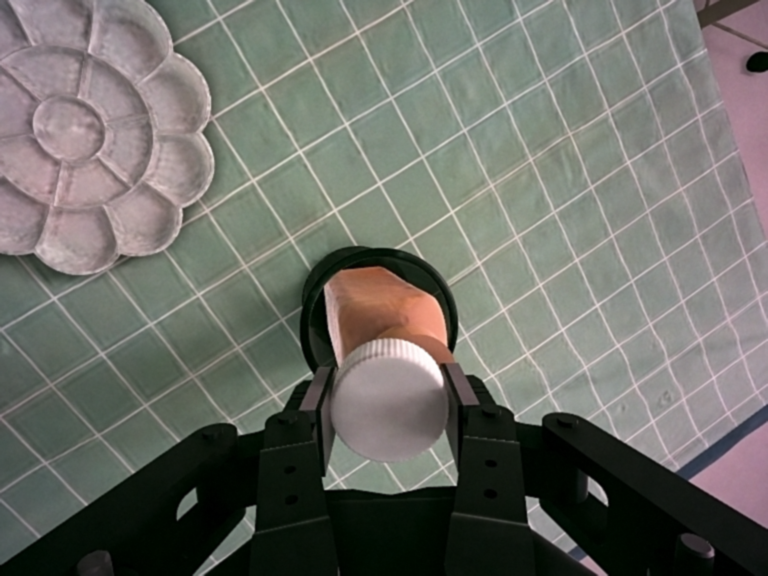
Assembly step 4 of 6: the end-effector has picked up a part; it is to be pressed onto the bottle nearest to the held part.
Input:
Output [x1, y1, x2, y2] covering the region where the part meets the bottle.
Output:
[260, 290, 500, 530]
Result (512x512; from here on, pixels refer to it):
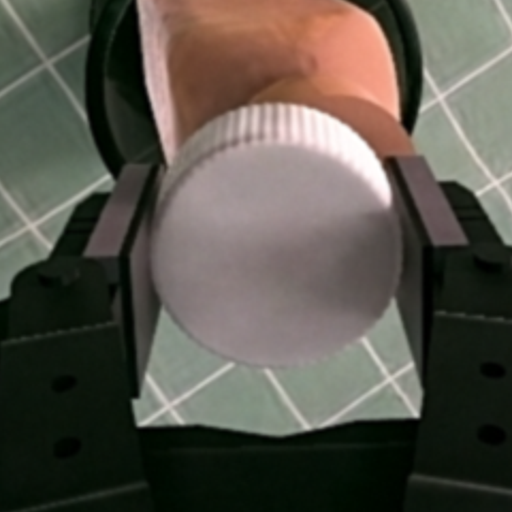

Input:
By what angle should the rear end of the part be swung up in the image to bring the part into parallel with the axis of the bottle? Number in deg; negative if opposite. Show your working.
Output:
Leading end at (275, 213)
10 mm back along its center line: (275, 241)
If it were straight, that would be at (288, 238)
The difference has a component of 2.1 px down in the image
At about 5.75 px/mm, that's 2.1 / 5.75 = 0.4 mm
Its rear end leans asin(0.4 / 10) = 2° that way, so its leading end points up in the image
Answer: 2

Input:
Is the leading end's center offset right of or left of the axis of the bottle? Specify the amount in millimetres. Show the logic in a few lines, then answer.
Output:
Leading end at (275, 213), bottle at (330, 185)
Gap along the axis ≈ 6.0 mm
Pushed straight on, it lands at (267, 200)
Its miss has a component of 62.7 px left
Scale that way ≈ 5.32 px/mm
Offset = 62.7 / 5.32 = 11.8 mm
Answer: 11.8 mm left

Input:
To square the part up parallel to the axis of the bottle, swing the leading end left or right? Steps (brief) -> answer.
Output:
Leading end at (275, 213)
10 mm back along its center line: (275, 241)
If it were straight, that would be at (288, 238)
The difference has a component of 12.3 px left
At about 5.99 px/mm, that's 12.3 / 5.99 = 2.1 mm
Its rear end leans asin(2.1 / 10) = 12° that way, so its leading end points right
Answer: left

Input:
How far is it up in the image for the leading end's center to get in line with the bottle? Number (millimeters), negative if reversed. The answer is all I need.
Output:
1.8

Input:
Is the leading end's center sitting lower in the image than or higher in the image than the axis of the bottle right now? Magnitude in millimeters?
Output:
1.8 mm lower

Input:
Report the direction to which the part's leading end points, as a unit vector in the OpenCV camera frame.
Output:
[0.00, -0.20, 0.98]

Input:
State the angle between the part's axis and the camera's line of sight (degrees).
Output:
26
